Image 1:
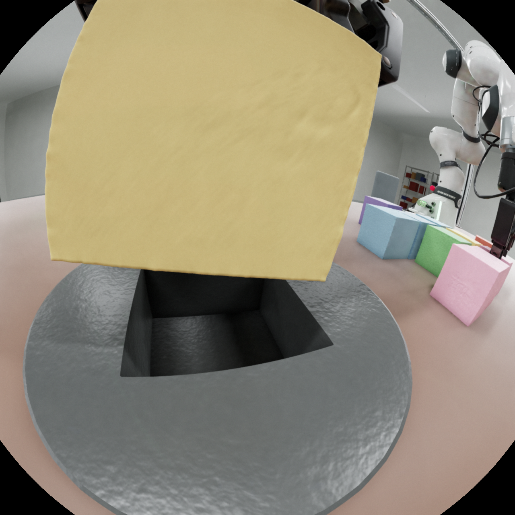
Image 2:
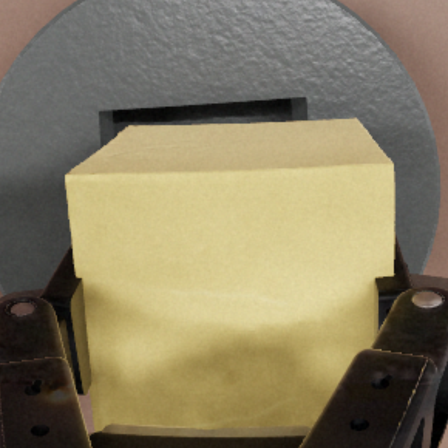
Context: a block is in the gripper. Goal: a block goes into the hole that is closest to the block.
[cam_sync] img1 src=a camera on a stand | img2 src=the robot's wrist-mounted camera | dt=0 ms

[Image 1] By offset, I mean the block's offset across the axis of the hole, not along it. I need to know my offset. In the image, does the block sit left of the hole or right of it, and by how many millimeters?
Left of it, 9.5 mm
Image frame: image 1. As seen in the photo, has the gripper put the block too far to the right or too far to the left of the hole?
It has put it too far to the left.
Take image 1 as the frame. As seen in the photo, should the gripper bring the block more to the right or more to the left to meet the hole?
It should bring it more to the right.
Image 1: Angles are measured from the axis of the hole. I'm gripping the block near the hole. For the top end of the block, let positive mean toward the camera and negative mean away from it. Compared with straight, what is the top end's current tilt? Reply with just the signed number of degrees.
-3
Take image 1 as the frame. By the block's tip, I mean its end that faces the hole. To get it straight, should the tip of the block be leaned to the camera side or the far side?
Lean it 3° to the far side.
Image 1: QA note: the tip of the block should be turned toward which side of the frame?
Right
